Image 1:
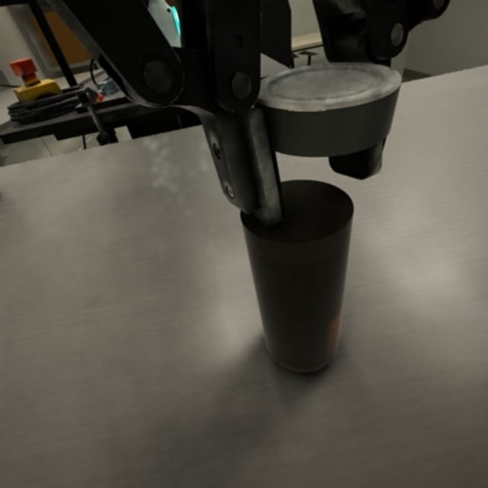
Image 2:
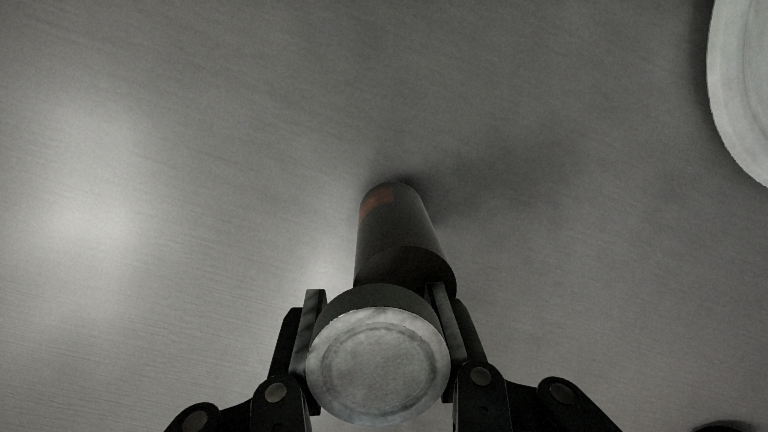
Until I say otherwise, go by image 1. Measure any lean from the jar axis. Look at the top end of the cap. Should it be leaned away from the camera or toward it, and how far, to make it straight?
Away from the camera, 3 degrees
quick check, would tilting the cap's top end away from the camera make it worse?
no
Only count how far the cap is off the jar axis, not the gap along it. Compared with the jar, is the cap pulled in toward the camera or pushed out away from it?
Pushed out
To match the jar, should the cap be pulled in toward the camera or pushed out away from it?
Pulled in
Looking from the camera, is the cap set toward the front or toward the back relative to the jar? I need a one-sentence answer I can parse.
It is set toward the back.
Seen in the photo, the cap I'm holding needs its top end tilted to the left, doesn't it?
Yes
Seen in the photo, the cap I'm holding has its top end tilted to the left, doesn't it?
No
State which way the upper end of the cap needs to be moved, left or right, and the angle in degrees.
Left, 2 degrees
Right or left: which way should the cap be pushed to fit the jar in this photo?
It should be pushed to the left.
